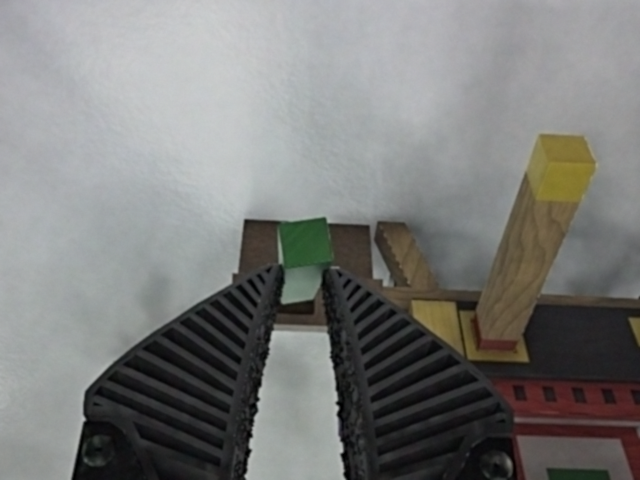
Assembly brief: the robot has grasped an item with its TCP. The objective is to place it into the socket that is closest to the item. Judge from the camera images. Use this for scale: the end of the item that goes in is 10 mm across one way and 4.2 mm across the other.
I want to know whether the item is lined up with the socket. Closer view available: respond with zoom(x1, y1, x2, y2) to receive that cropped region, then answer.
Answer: zoom(250, 270, 350, 370)
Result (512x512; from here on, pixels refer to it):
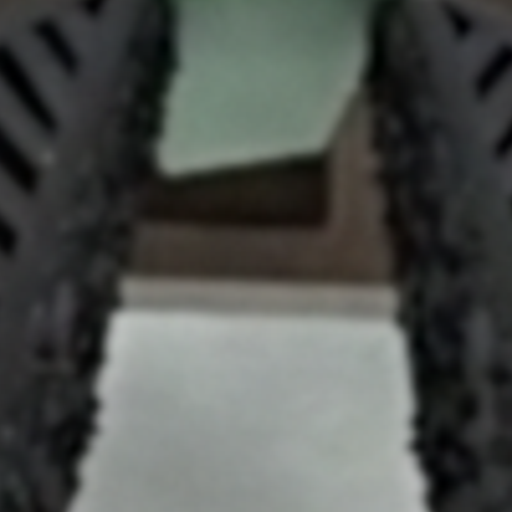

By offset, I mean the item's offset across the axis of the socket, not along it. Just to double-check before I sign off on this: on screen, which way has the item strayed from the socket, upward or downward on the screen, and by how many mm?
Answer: Downward, 2 mm

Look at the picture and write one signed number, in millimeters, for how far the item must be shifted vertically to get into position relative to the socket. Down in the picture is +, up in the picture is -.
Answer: -2 mm

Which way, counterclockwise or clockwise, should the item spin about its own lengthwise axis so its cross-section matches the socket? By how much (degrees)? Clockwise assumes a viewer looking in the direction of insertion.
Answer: clockwise, 11 degrees

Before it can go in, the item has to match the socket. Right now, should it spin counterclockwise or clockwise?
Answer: clockwise
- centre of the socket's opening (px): x=232, y=168
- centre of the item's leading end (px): x=241, y=138
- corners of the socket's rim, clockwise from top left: x=132, y=105, x=337, y=113, x=333, y=232, x=127, y=224
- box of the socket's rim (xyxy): [127, 105, 337, 232]
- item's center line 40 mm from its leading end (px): x=259, y=20
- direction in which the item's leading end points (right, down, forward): [-0.05, 0.22, 0.97]

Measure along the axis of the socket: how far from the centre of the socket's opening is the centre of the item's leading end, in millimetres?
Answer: Can't tell exactly when looking along the axis: about 20 to 45 mm. A side view would help.
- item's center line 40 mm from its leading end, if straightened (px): x=260, y=23
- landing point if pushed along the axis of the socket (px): x=230, y=201
